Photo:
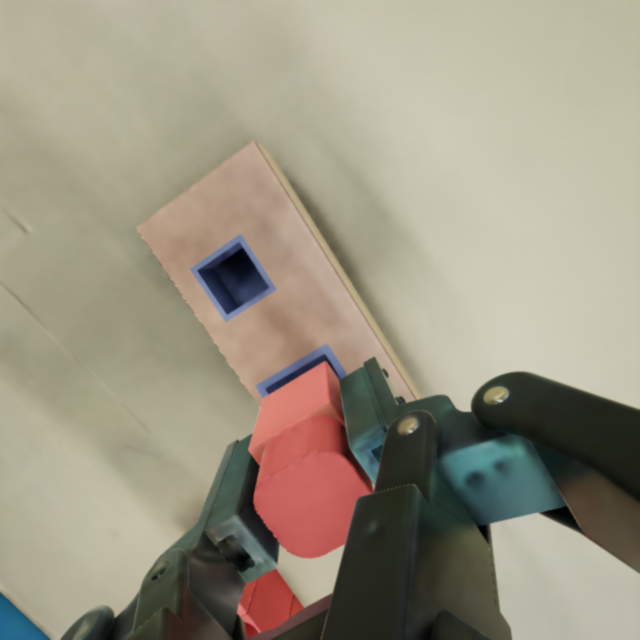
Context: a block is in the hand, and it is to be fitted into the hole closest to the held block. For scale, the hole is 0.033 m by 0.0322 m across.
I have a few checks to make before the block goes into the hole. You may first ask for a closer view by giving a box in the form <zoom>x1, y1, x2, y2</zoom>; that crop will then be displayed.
<zoom>190, 260, 440, 510</zoom>
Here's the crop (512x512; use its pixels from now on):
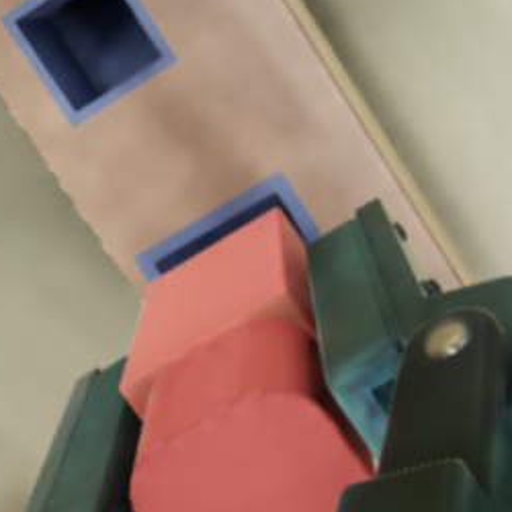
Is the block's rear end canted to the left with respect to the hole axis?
No
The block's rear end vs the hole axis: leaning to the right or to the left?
Right
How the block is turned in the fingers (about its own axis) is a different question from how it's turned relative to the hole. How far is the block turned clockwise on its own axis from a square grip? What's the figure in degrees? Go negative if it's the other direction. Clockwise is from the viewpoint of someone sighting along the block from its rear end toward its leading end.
1
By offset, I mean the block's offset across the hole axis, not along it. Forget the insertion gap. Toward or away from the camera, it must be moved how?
Away from the camera
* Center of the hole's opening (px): (254, 289)
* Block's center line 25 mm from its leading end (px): (255, 371)
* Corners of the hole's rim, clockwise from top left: (153, 263), (276, 191), (357, 316), (234, 382)
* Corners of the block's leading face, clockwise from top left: (147, 283), (278, 204), (360, 329), (232, 403)
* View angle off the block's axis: 26°
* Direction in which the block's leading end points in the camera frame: [-0.02, -0.22, 0.98]
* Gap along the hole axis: 12.1 mm
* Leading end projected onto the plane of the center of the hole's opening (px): (260, 283)
